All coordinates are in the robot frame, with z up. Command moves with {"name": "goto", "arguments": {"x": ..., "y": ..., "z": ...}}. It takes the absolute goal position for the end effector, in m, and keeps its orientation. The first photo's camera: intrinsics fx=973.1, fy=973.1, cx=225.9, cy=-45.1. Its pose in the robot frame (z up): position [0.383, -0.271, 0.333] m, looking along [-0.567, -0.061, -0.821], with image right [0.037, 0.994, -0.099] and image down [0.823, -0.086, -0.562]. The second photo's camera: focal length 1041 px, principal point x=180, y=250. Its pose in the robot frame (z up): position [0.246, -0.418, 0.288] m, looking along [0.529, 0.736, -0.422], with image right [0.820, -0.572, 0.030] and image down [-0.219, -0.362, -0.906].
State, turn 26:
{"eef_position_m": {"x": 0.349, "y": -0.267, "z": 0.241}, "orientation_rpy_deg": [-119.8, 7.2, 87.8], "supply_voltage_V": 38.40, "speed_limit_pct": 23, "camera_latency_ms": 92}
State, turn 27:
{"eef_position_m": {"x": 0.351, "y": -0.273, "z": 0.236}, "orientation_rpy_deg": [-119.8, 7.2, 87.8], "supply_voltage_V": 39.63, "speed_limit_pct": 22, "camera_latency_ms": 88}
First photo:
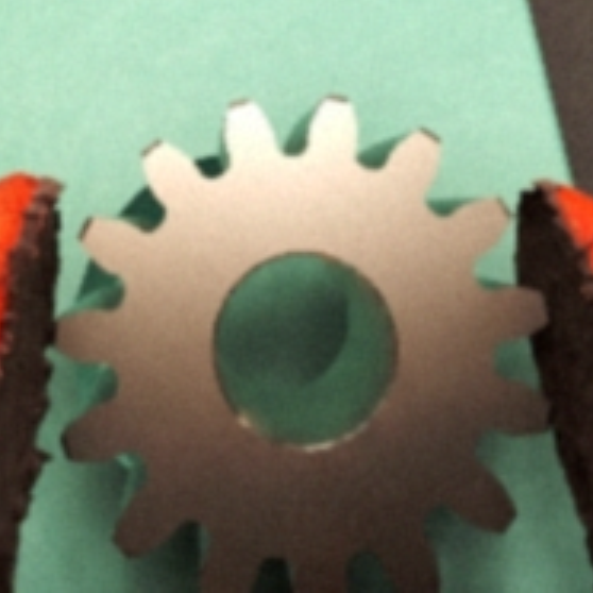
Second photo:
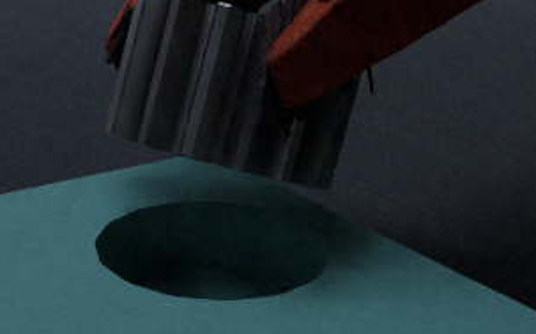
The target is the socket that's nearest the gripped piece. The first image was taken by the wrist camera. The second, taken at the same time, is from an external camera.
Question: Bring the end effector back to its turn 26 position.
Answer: {"name": "goto", "arguments": {"x": 0.349, "y": -0.267, "z": 0.241}}

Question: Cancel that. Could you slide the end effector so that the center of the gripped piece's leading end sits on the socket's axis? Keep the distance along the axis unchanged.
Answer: {"name": "goto", "arguments": {"x": 0.347, "y": -0.278, "z": 0.236}}

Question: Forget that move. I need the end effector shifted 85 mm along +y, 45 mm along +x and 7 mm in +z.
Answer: {"name": "goto", "arguments": {"x": 0.396, "y": -0.188, "z": 0.243}}
